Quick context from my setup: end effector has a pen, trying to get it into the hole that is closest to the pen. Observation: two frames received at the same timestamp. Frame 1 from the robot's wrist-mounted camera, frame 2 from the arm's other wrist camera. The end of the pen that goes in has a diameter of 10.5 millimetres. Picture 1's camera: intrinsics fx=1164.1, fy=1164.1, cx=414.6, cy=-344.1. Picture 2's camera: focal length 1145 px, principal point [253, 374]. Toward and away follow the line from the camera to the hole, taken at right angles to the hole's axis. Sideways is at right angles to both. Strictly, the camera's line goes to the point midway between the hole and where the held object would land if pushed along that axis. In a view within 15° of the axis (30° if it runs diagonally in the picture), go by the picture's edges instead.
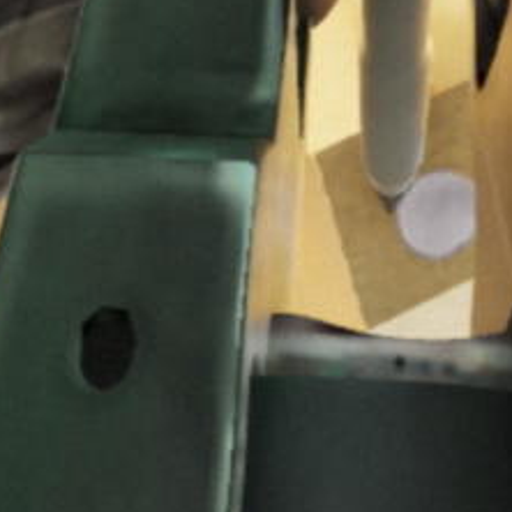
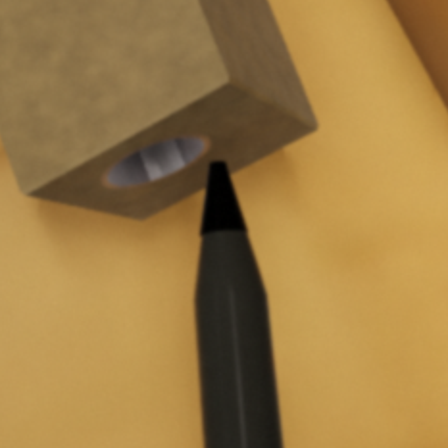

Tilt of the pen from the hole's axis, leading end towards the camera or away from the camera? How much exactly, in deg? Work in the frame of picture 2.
Towards, 4 degrees
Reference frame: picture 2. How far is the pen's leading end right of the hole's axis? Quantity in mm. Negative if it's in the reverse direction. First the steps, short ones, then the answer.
Leading end at [217, 162], hole at [156, 162]
Gap along the axis ≈ 3.1 mm
Pushed straight in, it lands at [209, 142]
Its miss has a component of 57.1 px right
Scale that way ≈ 7.43 px/mm
Offset = 57.1 / 7.43 = 7.7 mm
Answer: 7.7
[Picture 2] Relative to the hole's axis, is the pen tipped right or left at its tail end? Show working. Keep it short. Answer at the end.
Leading end at [217, 162]
30 mm back along its center line: [237, 384]
If it were straight, that would be at [298, 369]
The difference has a component of 63.0 px left
At about 7.56 px/mm, that's 63.0 / 7.56 = 8.3 mm
Its tail end leans asin(8.3 / 30) = 16° that way, so its leading end points right
Answer: Left
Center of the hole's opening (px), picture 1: [438, 212]
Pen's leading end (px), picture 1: [390, 208]
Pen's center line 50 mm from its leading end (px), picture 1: [396, 39]
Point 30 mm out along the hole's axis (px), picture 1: [392, 134]
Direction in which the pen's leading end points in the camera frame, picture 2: [-0.09, -1.00, 0.04]
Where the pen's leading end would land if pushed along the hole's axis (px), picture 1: [395, 215]
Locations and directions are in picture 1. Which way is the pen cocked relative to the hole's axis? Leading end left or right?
Left
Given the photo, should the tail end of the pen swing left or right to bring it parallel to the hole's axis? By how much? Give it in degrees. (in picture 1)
Left, 16 degrees
